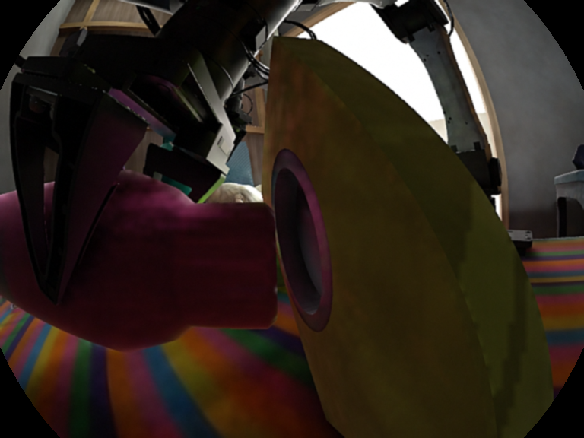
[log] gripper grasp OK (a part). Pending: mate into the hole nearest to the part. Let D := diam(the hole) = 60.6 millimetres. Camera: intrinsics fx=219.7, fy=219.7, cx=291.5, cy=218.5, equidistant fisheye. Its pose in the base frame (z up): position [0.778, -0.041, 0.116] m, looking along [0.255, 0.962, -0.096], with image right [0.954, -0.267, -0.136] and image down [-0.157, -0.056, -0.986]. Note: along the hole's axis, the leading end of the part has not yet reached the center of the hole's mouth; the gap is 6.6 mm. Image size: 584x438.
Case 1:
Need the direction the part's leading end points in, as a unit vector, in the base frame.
[0.98, -0.16, -0.14]
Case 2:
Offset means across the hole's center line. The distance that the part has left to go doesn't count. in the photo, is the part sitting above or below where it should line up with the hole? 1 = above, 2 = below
2
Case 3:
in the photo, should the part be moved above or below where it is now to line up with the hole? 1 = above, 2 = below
1
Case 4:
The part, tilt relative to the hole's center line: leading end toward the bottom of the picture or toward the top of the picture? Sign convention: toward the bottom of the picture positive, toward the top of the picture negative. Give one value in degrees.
10
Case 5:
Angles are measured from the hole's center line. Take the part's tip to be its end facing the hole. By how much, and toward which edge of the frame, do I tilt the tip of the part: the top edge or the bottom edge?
10° toward the top edge
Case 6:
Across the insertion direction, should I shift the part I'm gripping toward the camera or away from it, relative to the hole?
I should shift it toward the camera.
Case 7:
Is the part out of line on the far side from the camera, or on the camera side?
On the far side from the camera, 16 mm.
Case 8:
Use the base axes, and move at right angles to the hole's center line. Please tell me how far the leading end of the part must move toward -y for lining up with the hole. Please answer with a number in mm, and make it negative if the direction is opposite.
14
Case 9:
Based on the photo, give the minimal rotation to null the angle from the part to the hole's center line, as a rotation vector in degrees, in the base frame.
[0, -8, 9]
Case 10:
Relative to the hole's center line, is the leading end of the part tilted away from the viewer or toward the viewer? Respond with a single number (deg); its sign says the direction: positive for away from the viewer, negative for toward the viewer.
-7
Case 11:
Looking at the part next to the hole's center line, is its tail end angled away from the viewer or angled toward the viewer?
Away
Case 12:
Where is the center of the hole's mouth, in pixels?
(291, 242)
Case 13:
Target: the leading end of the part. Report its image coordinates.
(274, 265)
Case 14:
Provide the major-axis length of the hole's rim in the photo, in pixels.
149 px
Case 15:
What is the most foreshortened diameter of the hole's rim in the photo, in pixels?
39 px
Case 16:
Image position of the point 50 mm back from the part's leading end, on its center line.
(175, 264)
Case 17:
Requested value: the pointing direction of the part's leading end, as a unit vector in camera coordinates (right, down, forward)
[0.99, -0.01, 0.11]
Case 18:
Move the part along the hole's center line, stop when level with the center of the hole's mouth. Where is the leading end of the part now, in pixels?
(287, 262)
